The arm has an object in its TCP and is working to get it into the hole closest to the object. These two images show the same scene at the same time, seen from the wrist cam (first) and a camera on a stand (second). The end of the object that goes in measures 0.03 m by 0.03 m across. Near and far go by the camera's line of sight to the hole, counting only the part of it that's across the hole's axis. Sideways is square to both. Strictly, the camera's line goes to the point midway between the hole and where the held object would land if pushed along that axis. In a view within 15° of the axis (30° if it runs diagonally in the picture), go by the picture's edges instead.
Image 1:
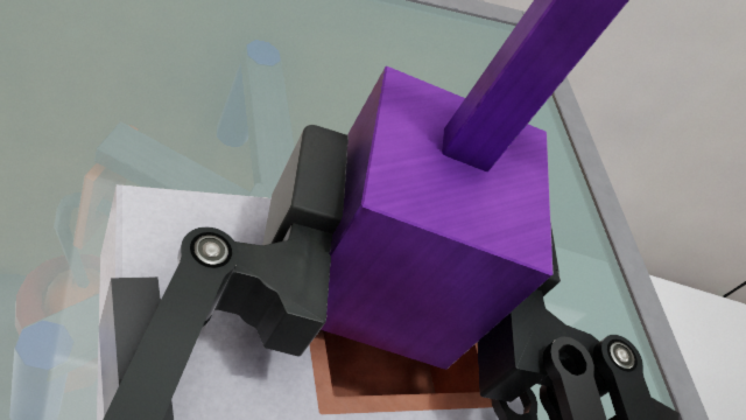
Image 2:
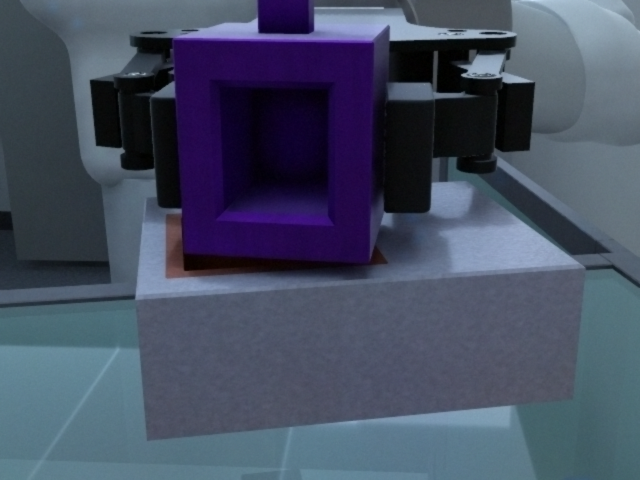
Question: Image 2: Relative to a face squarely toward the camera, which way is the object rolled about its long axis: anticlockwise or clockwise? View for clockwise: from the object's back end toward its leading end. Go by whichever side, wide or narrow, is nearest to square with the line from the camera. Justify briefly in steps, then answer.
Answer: Across its leading end, its midline runs from (209, 226) to (378, 234)
Square to the camera, that would run from (206, 231) to (378, 229)
So it's rolled about 11° clockwise
Answer: clockwise
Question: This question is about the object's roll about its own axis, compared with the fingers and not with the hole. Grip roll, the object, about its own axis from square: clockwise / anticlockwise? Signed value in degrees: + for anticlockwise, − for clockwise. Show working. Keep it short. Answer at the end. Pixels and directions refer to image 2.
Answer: Across its leading end, its midline runs from (209, 226) to (378, 234)
Square in the fingers, that would run from (207, 228) to (378, 232)
So it's rolled about 5° clockwise
Answer: -5
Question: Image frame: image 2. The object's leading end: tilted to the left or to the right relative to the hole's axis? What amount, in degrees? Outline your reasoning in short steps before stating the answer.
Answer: Leading end at (292, 230)
30 mm back along its center line: (290, 55)
If it were straight, that would be at (289, 55)
The difference has a component of 1.3 px to the right
At about 6.12 px/mm, that's 1.3 / 6.12 = 0.2 mm
Its back end leans asin(0.2 / 30) = 0° that way
Answer: 0 deg
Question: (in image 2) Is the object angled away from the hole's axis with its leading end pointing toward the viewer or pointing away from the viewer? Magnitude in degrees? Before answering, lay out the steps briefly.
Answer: If it were straight, the object would be seen about 72° from end-on
It's seen about 72° from end-on
Its back end leans 72 - 72 = 0°
Answer: 0 deg
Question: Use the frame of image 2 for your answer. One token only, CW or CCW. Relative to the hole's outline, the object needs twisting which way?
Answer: CCW
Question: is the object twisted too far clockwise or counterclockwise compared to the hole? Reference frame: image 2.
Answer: clockwise
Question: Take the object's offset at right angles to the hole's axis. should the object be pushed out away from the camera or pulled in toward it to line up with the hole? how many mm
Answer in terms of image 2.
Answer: pushed out away from the camera, 6.1 mm
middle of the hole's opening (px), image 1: (397, 315)
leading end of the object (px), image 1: (379, 275)
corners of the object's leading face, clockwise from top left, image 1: (317, 188), (455, 238), (446, 370), (287, 319)
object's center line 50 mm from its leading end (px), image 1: (520, 92)
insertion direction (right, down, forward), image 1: [-0.39, 0.56, 0.74]
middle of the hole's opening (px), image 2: (267, 236)
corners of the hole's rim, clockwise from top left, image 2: (181, 217), (333, 208), (367, 259), (183, 271)
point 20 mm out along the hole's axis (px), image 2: (263, 128)
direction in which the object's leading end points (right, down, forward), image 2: [0.00, 0.95, 0.32]
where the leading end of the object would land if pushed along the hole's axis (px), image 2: (292, 246)
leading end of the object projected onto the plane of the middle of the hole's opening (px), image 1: (372, 283)
